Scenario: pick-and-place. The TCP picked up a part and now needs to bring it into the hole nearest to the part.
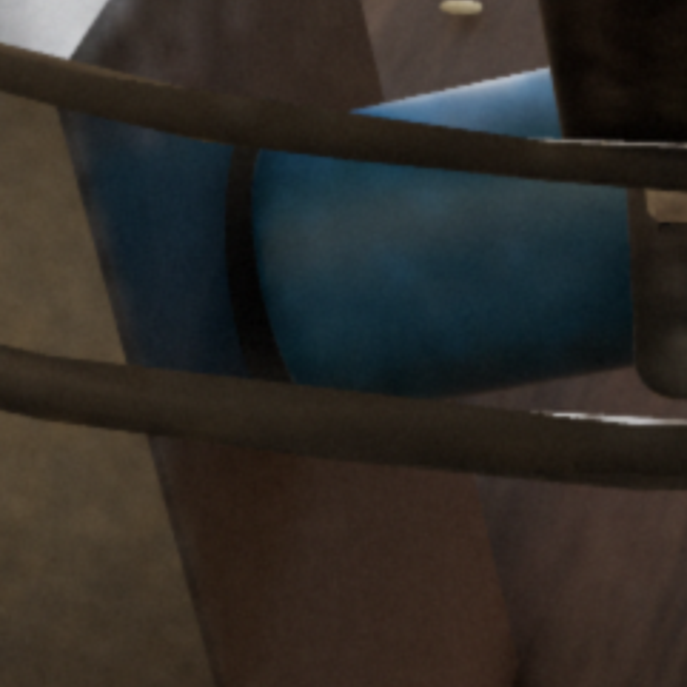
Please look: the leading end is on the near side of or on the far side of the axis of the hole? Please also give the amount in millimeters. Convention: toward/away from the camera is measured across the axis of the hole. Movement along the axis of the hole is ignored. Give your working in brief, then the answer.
Leading end at [303, 275], hole at [279, 255]
Gap along the axis ≈ 2.4 mm
Pushed straight in, it lands at [281, 276]
Its miss has a component of 0.8 px to the far side
Scale that way ≈ 3.24 px/mm
Offset = 0.8 / 3.24 = 0.2 mm
Answer: 0.2 mm to the far side

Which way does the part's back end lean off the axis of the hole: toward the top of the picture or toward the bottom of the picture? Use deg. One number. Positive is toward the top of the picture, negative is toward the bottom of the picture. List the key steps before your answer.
Leading end at [303, 275]
30 mm back along its center line: [587, 219]
If it were straight, that would be at [592, 258]
The difference has a component of 39.5 px toward the top of the picture
At about 10.16 px/mm, that's 39.5 / 10.16 = 3.9 mm
Its back end leans asin(3.9 / 30) = 7° that way, so its leading end points toward the bottom of the picture
Answer: 7

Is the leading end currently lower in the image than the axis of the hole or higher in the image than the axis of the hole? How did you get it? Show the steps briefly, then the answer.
Leading end at [303, 275], hole at [279, 255]
Gap along the axis ≈ 2.4 mm
Pushed straight in, it lands at [281, 276]
Its miss has a component of 21.1 px toward the bottom of the picture
Scale that way ≈ 9.82 px/mm
Offset = 21.1 / 9.82 = 2.1 mm
Answer: Lower

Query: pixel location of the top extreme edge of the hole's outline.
[268, 97]

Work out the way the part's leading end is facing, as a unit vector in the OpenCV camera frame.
[-0.89, 0.22, 0.39]

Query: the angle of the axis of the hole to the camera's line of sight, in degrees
71

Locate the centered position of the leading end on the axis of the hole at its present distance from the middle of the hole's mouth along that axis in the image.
[301, 254]
